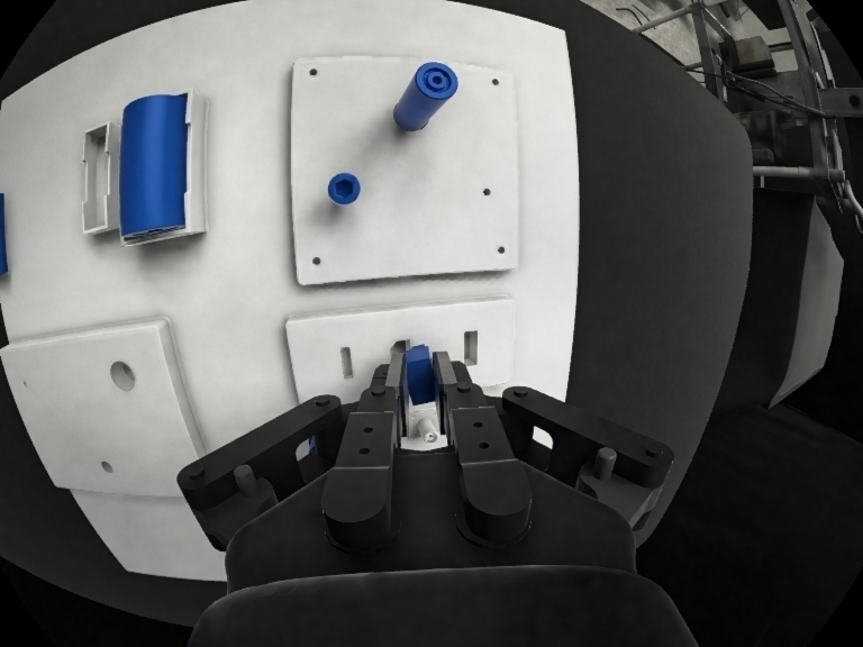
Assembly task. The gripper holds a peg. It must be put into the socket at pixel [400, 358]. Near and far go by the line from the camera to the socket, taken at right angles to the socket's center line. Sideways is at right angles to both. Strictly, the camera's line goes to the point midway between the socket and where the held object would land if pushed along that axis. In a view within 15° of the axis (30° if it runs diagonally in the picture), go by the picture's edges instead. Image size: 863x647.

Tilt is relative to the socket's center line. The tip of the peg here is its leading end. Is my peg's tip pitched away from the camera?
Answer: Yes.
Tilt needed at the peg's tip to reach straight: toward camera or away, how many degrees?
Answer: Toward, 7°
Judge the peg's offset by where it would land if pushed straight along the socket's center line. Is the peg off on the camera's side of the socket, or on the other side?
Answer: the other side
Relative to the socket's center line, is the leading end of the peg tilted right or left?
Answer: right
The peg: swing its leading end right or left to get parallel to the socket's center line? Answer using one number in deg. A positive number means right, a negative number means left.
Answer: -12
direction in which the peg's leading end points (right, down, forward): [-0.05, -0.27, 0.96]
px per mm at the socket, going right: 2.0
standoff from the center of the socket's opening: 1 mm
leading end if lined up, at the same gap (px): (401, 359)
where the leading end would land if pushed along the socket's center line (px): (419, 359)
